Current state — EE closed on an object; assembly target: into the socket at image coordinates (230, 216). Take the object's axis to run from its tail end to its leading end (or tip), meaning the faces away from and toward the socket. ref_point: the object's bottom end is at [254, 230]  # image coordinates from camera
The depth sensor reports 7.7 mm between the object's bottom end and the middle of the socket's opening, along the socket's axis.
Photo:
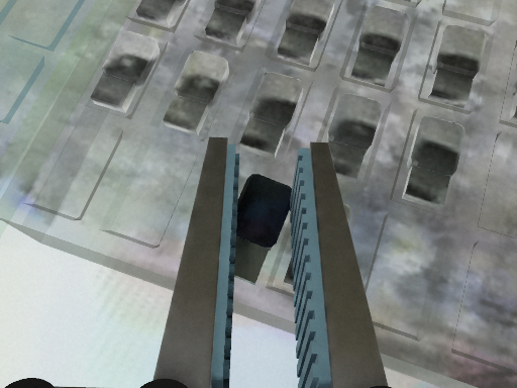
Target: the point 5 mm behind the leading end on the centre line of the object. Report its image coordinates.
[254, 226]
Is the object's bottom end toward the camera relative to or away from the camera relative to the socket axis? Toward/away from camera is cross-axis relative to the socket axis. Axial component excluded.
Toward
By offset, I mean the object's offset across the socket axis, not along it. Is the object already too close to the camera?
Yes
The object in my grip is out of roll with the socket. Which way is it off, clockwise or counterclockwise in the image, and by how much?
Clockwise, by 2°.
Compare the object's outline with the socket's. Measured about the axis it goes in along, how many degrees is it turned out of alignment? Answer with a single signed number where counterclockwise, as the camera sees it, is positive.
-2 degrees
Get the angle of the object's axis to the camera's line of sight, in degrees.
12
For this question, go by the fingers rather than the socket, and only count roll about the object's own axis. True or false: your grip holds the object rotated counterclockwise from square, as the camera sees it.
False
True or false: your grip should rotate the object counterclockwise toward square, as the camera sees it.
True
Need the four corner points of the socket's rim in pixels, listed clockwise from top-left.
[220, 158], [278, 176], [241, 279], [180, 257]
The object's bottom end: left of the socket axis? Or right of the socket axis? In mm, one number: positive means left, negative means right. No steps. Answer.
-6.0
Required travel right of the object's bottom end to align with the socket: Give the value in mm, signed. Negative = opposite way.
-6.0
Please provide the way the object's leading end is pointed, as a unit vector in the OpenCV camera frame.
[-0.03, 0.29, 0.96]
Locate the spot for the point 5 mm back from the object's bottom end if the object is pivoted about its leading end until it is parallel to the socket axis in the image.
[253, 225]
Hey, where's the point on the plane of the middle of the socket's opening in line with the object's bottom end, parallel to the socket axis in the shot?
[255, 238]
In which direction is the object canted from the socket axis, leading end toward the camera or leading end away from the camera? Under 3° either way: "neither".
Away
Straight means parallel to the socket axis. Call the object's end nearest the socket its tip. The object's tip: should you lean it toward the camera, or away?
toward
